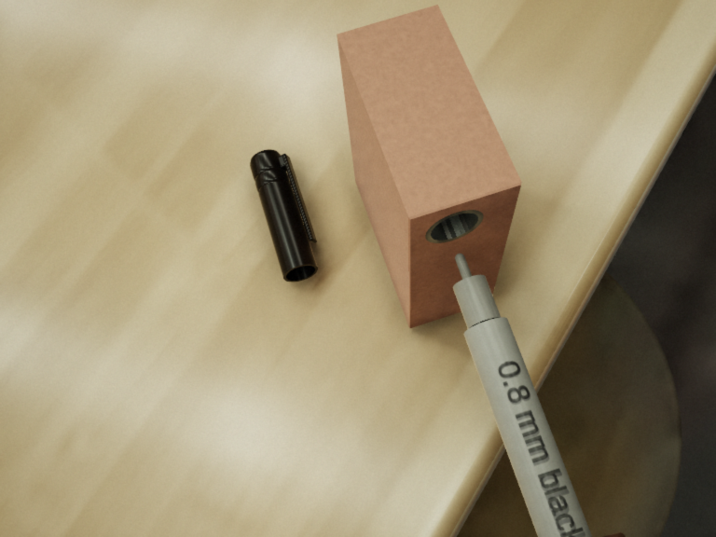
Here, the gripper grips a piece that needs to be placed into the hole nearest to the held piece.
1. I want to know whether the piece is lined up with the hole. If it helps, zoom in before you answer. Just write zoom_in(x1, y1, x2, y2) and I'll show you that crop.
zoom_in(360, 170, 570, 380)
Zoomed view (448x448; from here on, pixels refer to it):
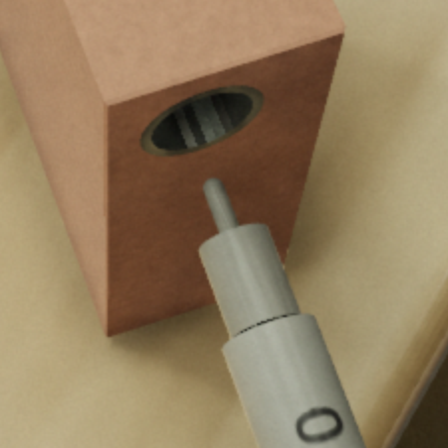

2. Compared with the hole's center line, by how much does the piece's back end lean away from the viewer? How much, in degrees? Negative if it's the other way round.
4

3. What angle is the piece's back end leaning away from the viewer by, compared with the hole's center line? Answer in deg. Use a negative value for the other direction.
4

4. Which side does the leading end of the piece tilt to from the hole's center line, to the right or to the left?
Right

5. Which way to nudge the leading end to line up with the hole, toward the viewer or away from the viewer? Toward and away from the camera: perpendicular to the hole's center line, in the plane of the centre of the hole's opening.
Toward

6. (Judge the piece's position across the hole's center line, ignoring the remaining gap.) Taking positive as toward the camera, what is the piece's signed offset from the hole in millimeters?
-9.6 mm

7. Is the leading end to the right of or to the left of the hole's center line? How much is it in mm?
1.7 mm left

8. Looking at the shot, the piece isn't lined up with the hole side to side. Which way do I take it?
Right
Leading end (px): (210, 178)
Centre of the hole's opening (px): (202, 121)
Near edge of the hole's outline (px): (193, 101)
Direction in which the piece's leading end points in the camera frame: [-0.29, -0.90, 0.34]
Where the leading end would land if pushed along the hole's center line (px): (200, 156)
